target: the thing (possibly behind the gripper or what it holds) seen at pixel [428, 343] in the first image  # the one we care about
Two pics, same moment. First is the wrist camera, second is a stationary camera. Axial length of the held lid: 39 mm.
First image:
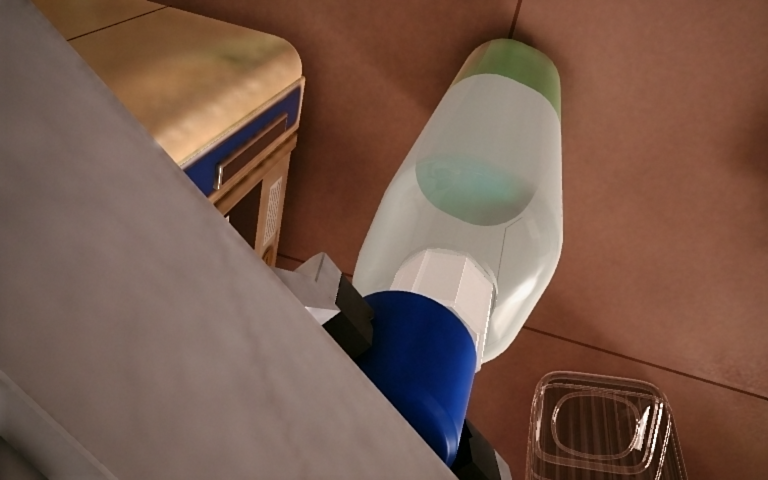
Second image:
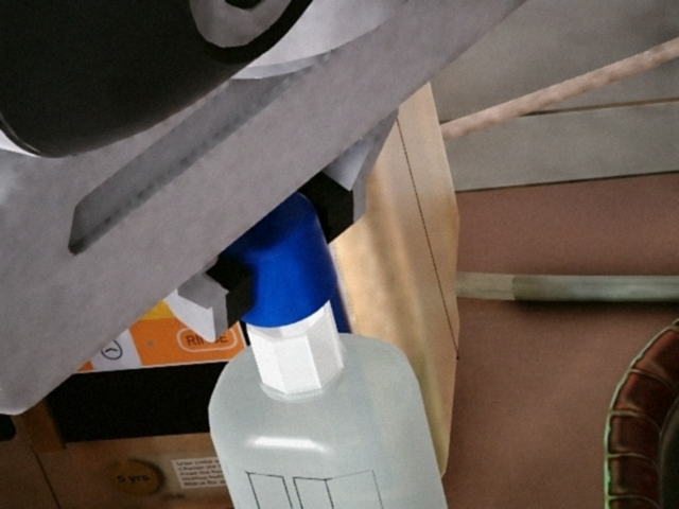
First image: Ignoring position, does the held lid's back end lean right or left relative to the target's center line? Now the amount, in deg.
left, 1°
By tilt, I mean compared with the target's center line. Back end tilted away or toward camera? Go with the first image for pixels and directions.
away
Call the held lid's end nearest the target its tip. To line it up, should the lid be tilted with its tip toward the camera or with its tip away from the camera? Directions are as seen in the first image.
Tilt it 4° with its tip away from the camera.
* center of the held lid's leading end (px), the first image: [406, 348]
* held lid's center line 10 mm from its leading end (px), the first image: [393, 381]
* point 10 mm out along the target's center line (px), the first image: [419, 372]
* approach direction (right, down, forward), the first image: [0.23, -0.43, 0.87]
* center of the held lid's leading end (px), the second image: [285, 291]
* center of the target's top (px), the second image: [287, 310]
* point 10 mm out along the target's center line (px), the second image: [279, 282]
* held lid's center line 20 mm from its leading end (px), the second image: [263, 234]
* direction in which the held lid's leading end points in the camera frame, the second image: [0.26, 0.75, 0.61]
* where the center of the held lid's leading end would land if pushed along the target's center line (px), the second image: [287, 300]
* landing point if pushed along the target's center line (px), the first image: [409, 338]
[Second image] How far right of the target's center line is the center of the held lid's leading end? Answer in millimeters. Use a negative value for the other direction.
0.8
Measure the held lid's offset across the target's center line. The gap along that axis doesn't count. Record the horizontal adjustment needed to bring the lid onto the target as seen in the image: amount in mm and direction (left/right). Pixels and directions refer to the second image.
0.8 mm left
